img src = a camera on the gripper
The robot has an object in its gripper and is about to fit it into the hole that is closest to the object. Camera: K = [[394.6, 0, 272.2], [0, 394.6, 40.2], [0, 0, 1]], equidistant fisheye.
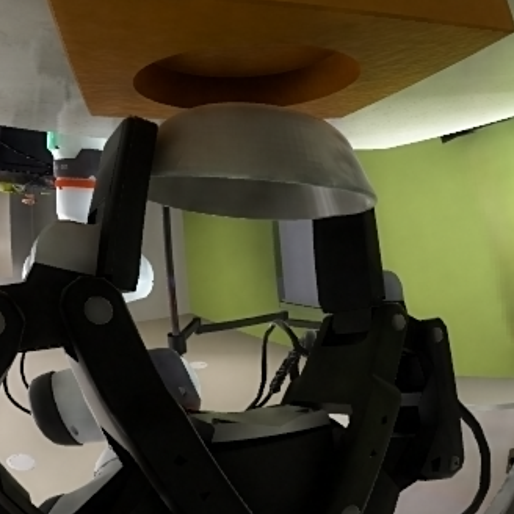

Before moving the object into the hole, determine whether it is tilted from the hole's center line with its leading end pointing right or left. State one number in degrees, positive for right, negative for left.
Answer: +8
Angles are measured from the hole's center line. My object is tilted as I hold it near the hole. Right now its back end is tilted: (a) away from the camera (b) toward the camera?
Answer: b
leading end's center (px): (253,129)
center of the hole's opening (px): (247,86)
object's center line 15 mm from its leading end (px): (250,179)
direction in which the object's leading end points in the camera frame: [0.05, -0.84, 0.55]
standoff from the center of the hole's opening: 13.3 mm
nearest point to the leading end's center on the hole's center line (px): (250,129)
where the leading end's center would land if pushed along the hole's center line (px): (250,86)
